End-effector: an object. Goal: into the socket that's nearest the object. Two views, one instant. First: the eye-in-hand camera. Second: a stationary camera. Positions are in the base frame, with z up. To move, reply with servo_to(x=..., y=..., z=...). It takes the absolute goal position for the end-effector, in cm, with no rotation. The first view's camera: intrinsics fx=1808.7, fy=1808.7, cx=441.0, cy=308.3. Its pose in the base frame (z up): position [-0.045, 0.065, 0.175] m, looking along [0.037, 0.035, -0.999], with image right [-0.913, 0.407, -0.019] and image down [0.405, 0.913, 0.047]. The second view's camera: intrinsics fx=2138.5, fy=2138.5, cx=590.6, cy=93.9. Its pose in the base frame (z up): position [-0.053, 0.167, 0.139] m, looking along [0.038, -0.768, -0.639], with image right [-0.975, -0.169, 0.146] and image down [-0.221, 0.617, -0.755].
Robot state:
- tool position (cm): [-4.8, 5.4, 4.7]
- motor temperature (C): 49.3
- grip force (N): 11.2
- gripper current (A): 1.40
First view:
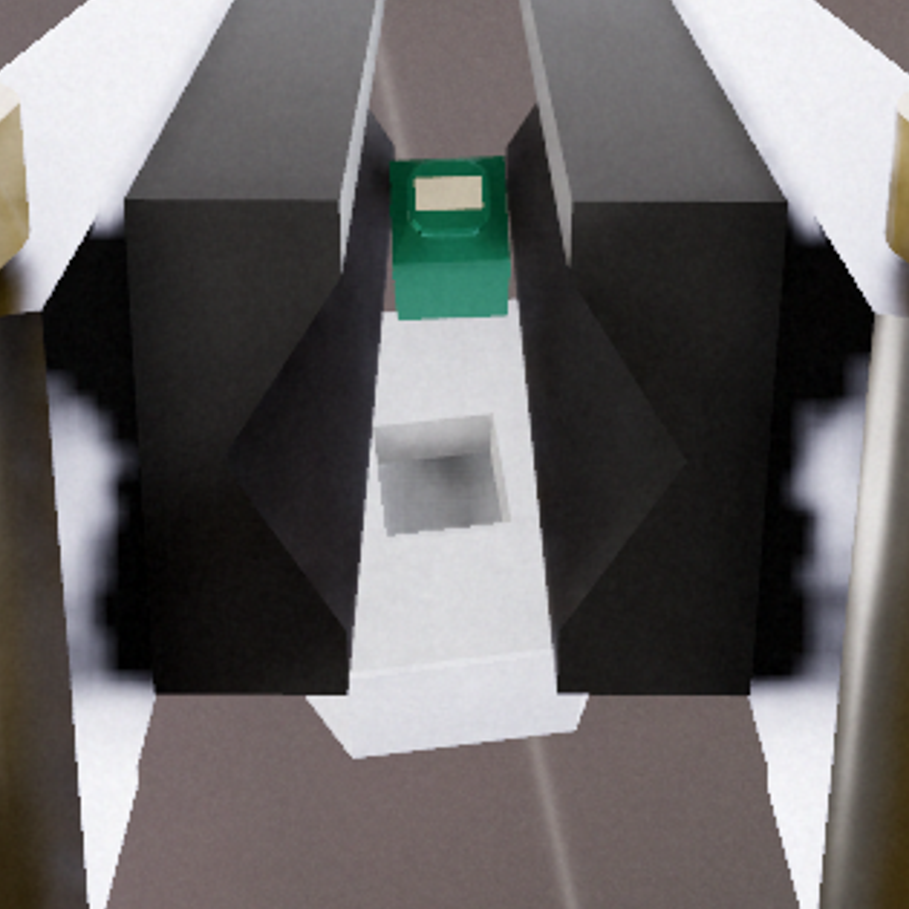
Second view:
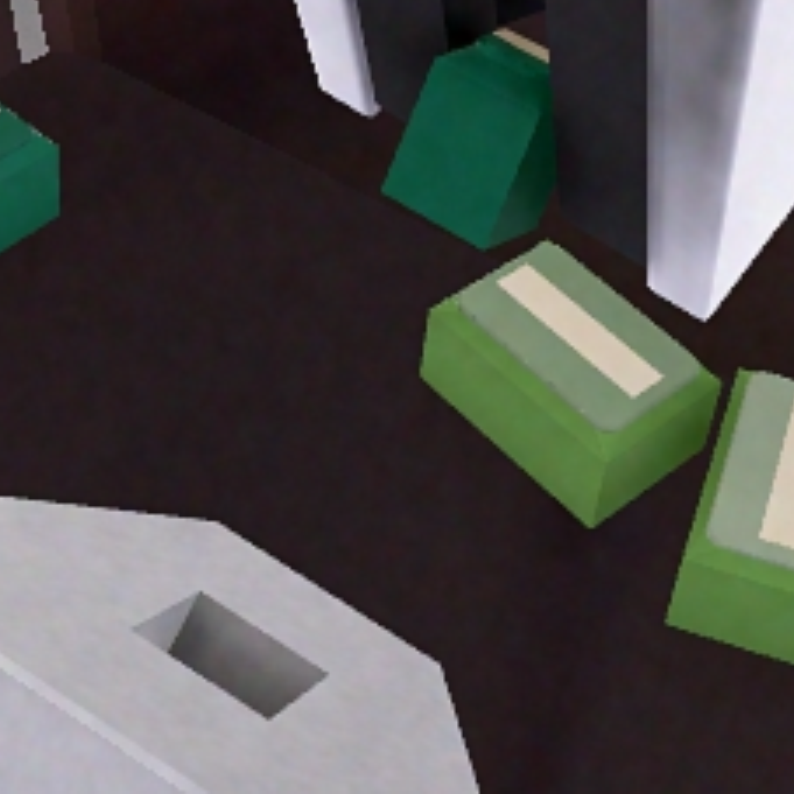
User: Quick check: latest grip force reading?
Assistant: 11.2 N
